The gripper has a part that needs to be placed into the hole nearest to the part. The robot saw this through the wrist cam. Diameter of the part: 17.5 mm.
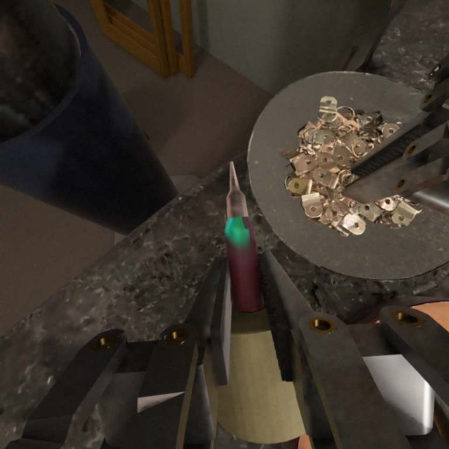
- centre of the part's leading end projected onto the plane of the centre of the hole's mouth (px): (249,312)
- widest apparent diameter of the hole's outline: 32 px
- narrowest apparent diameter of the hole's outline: 12 px
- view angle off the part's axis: 71°
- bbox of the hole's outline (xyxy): [235, 300, 267, 312]
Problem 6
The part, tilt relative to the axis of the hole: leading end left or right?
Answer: left
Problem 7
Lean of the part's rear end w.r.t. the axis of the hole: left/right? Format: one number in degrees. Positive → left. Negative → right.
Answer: -3
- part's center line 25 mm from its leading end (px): (243,262)
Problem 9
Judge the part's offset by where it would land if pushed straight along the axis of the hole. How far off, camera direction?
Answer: 8.7 mm too close to the camera.
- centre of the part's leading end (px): (248,306)
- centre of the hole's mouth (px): (251,306)
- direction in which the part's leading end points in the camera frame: [0.12, 0.99, -0.04]
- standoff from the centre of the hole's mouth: 3.2 mm
